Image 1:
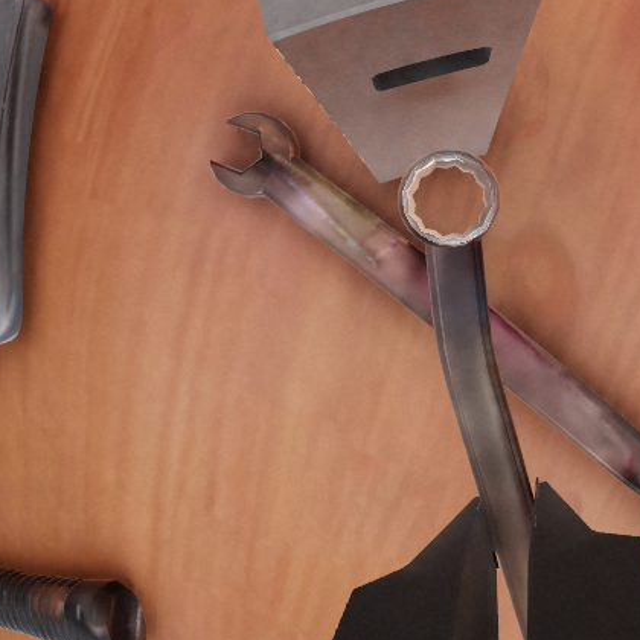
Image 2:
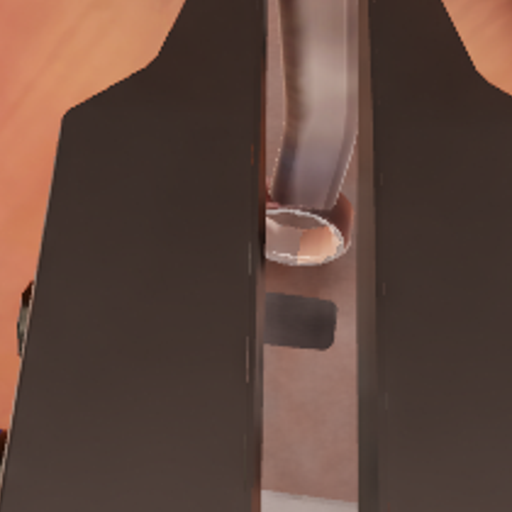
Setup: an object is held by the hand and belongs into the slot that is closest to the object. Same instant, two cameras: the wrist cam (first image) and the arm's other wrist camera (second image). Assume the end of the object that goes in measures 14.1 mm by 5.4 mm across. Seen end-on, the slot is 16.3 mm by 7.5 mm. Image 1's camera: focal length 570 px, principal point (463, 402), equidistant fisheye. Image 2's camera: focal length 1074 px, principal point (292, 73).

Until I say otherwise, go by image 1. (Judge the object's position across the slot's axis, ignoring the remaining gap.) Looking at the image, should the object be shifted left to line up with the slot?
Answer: No
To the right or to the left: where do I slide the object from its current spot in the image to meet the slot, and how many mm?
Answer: To the right, 2.8 mm
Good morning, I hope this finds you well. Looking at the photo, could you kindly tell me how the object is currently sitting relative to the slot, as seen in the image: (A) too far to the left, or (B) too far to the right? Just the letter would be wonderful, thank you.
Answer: A
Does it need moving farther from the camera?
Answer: No.
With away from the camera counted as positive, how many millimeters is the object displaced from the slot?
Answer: 4.4 mm
